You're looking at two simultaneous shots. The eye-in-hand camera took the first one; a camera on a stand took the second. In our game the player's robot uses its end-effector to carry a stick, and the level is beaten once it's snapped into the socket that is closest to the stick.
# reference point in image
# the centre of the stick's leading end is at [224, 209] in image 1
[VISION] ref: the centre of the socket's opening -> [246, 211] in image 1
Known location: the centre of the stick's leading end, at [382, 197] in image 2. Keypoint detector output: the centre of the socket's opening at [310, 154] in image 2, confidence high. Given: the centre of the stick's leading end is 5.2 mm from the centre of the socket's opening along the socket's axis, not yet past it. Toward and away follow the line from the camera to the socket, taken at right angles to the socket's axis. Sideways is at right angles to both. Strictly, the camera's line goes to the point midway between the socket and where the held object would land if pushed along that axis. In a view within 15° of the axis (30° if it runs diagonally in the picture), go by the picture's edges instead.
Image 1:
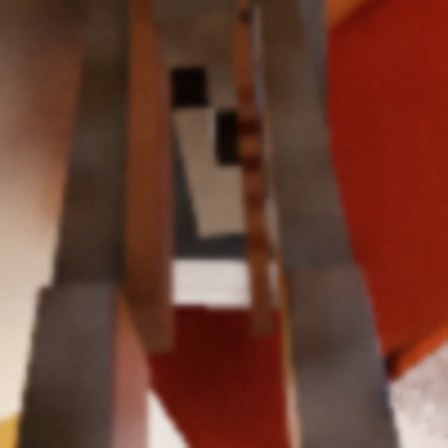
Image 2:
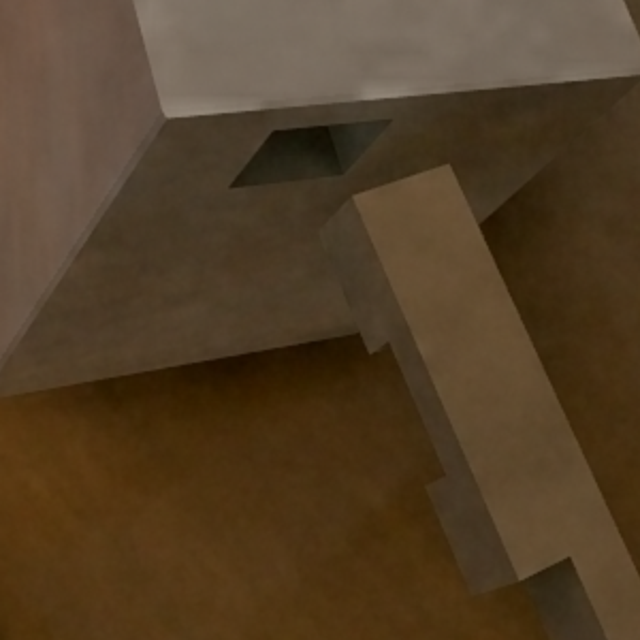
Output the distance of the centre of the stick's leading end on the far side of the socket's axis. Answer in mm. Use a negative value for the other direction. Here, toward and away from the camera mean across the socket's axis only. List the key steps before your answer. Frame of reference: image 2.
Image 2: leading end at [382, 197], socket at [310, 154]
Image 1: leading end at [224, 209], socket at [246, 211]
Let g be the gap along the axis, d the offset away from image 2's camera, and s the offset to the right in image 2
s ≈ 4.6 mm
In image 2 it looks 5.2 mm out along the axis: 0.94 g + 0.35 d - 0.01 s = 5.2
In image 1 it looks -3.6 mm across the axis (right is positive): -0.81 d - 0.59 s = -3.6
Solving: g = 5.2 mm, d = 1.1 mm
=> 1.1

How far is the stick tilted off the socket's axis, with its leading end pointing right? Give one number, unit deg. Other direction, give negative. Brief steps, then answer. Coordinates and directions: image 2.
Leading end at [382, 197]
30 mm back along its center line: [540, 555]
If it were straight, that would be at [504, 569]
The difference has a component of 40.3 px right
At about 13.36 px/mm, that's 40.3 / 13.36 = 3.0 mm
Its tail end leans asin(3.0 / 30) = 6° that way, so its leading end points left
=> -6

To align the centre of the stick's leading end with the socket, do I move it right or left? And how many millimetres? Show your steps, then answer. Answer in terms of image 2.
Leading end at [382, 197], socket at [310, 154]
Gap along the axis ≈ 5.2 mm
Pushed straight in, it lands at [364, 141]
Its miss has a component of 55.3 px right
Scale that way ≈ 12.01 px/mm
Offset = 55.3 / 12.01 = 4.6 mm
=> 4.6 mm left

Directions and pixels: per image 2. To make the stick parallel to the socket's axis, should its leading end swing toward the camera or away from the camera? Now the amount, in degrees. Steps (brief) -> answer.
If it were straight, the stick would be seen about 72° from end-on
It's seen about 79° from end-on
Its tail end leans 79 - 72 = 7° away from the camera, so its leading end points toward the camera
=> 7 deg away

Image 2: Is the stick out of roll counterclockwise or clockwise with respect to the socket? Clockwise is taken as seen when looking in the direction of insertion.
Counterclockwise

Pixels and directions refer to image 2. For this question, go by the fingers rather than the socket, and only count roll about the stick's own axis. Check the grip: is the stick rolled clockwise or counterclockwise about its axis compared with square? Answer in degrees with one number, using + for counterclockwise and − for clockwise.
1
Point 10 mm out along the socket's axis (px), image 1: [253, 195]
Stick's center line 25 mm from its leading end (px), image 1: [217, 155]
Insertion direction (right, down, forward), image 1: [-0.15, 0.44, 0.89]
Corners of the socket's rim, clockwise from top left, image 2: [273, 130], [394, 118], [343, 175], [227, 188]
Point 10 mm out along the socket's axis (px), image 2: [344, 266]
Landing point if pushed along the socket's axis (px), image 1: [221, 217]
